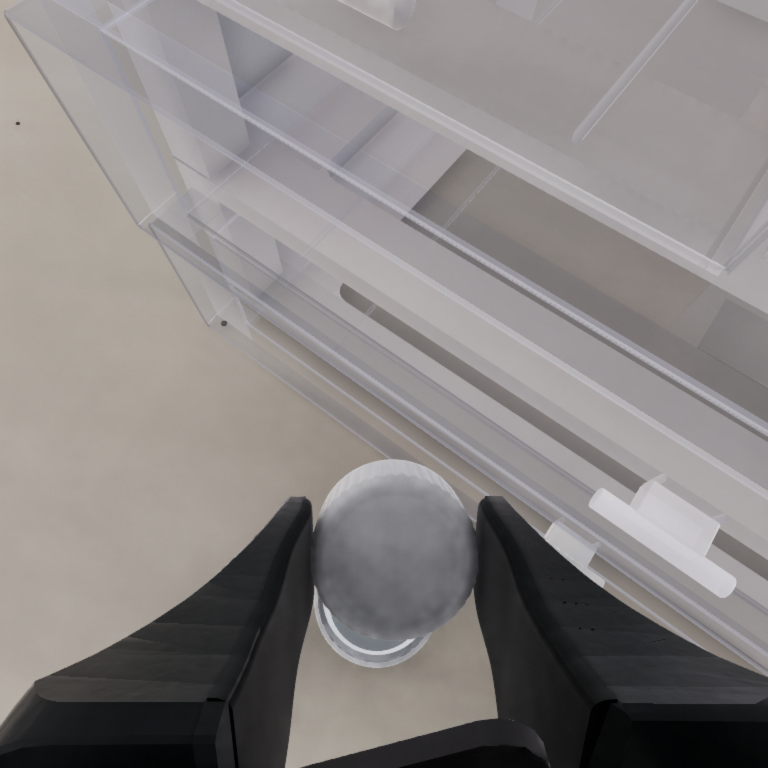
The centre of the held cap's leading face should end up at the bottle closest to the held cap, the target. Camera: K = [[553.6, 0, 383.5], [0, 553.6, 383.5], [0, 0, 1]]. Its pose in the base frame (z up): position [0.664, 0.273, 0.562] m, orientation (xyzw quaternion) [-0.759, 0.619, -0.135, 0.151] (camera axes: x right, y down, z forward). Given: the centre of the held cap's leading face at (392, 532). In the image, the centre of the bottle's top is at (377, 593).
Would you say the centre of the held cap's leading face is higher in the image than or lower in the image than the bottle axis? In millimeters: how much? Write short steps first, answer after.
Lower end at (392, 532), bottle at (377, 593)
Gap along the axis ≈ 15.9 mm
Pushed straight on, it lands at (390, 541)
Its miss has a component of 52.6 px toward the top of the picture
Scale that way ≈ 4.02 px/mm
Offset = 52.6 / 4.02 = 13.1 mm
So: 13.1 mm higher
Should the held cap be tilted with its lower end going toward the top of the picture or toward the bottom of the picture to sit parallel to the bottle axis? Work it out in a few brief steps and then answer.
Lower end at (392, 532)
10 mm back along its center line: (393, 546)
If it were straight, that would be at (393, 525)
The difference has a component of 20.8 px toward the bottom of the picture
At about 4.62 px/mm, that's 20.8 / 4.62 = 4.5 mm
Its back end leans asin(4.5 / 10) = 27° that way, so its lower end points toward the top of the picture
So: Down
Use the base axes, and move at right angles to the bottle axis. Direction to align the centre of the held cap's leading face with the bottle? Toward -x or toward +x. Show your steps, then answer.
Move to the right ≈ -3.3 mm, along [0.20, -0.98, 0.00]
Move toward the bottom of the picture ≈ 13.1 mm, along [-0.98, -0.20, 0.00]
x: -3.3 × 0.2 + 13.1 × -0.98 = -13.5 mm
So: -x
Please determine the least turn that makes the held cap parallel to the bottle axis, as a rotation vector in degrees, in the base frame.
[-6, 26, 0]
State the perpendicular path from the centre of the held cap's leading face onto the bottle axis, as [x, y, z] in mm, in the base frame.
[-13.5, 0.6, 0.0]
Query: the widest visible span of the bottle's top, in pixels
129
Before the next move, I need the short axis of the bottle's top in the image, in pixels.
120
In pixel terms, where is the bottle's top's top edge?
(377, 531)
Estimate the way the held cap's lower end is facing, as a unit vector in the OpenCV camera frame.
[-0.02, -0.06, 1.00]
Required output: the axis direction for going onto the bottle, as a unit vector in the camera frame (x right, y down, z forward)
[-0.02, 0.40, 0.92]
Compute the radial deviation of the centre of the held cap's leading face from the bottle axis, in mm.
13.5
